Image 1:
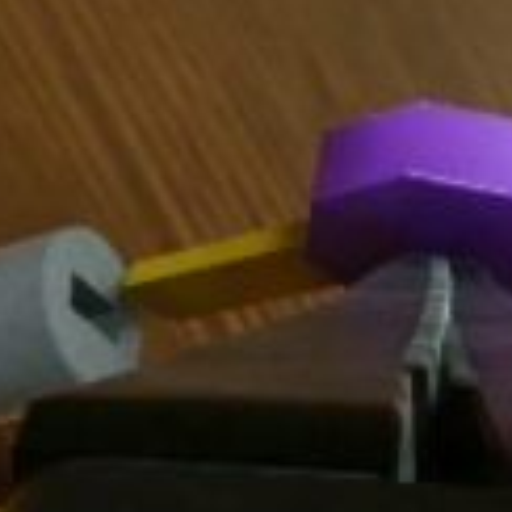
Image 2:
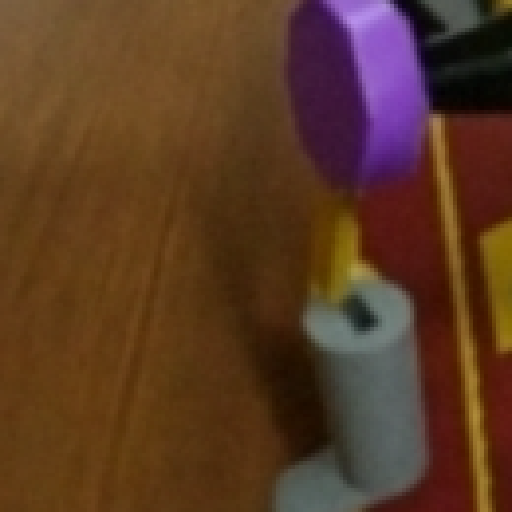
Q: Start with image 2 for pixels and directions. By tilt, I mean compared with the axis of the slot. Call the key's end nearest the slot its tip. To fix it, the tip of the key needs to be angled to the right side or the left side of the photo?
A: It needs to be angled to the right side.
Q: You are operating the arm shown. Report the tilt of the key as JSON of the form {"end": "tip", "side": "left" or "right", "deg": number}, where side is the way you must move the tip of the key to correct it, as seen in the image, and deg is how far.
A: {"end": "tip", "side": "right", "deg": 12}
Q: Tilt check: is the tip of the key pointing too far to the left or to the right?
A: left
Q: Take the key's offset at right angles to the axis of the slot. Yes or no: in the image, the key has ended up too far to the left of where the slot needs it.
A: Yes
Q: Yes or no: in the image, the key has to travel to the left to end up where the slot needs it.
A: No
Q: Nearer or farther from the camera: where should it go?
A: nearer
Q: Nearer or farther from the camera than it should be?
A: farther
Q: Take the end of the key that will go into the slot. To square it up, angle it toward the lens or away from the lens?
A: Toward the lens
